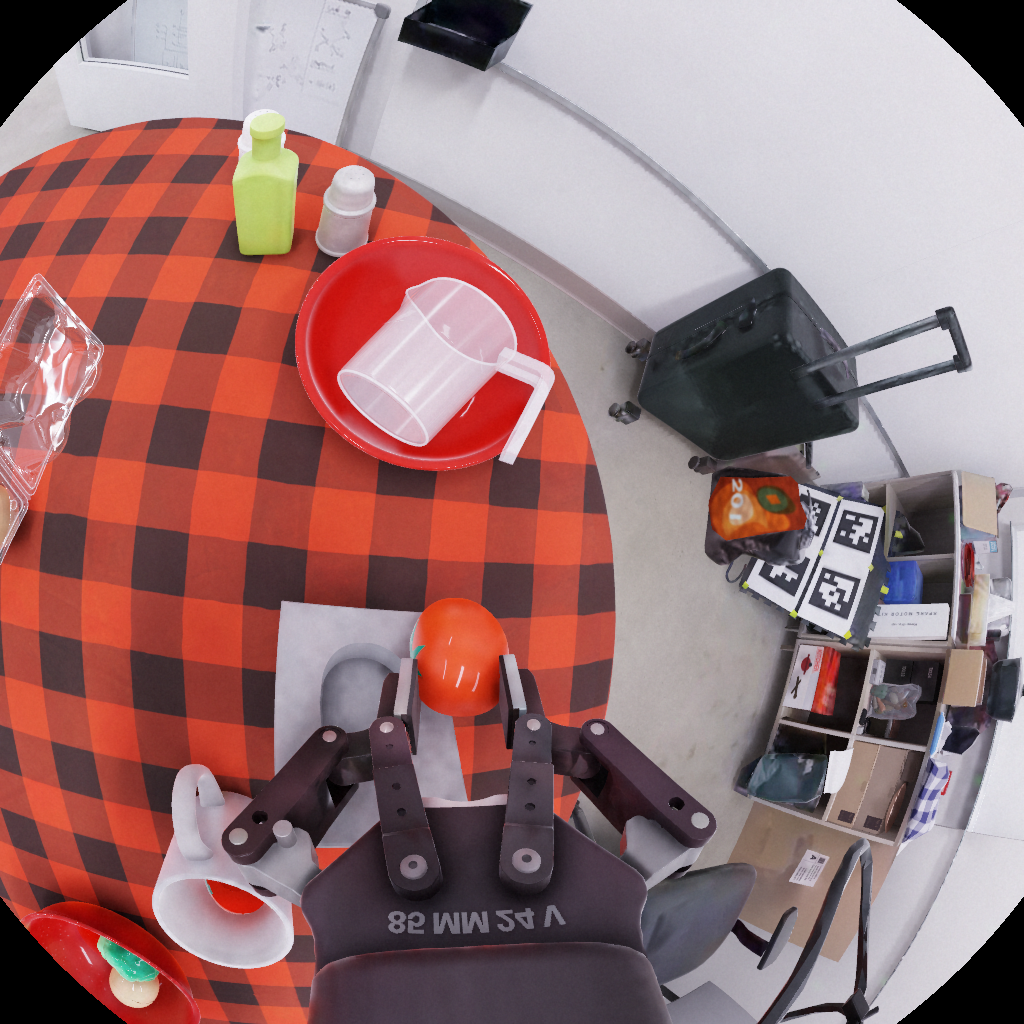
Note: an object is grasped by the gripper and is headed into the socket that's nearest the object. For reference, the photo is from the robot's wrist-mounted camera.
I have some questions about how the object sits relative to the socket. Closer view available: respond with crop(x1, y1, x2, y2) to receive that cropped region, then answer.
crop(240, 520, 580, 860)
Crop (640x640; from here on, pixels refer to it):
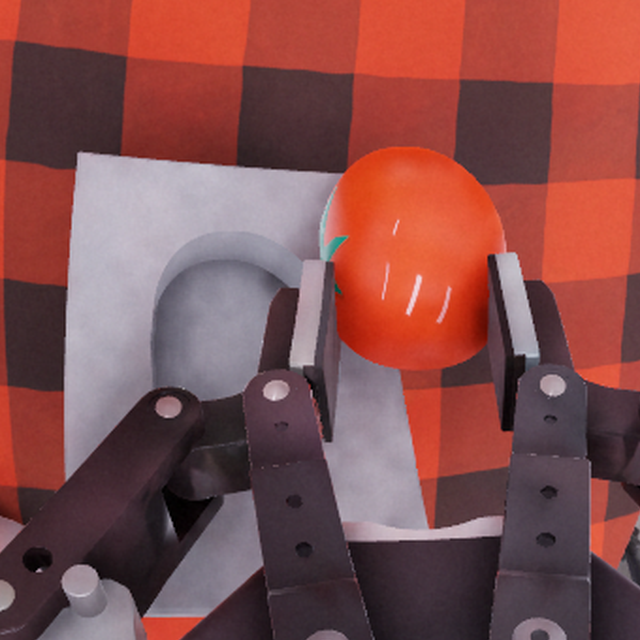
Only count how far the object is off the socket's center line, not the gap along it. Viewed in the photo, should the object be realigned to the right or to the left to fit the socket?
Left
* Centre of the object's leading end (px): x=409, y=267
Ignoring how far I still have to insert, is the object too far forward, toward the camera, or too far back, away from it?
It's too far back.
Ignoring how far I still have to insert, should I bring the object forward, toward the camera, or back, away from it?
I should bring it forward.
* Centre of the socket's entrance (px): x=245, y=343
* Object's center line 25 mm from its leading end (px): x=427, y=197
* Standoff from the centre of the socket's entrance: 19.5 mm
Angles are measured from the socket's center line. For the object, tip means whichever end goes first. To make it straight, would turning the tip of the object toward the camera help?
No
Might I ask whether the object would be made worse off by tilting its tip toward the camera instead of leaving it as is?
Yes
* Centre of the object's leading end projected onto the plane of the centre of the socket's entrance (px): x=387, y=298
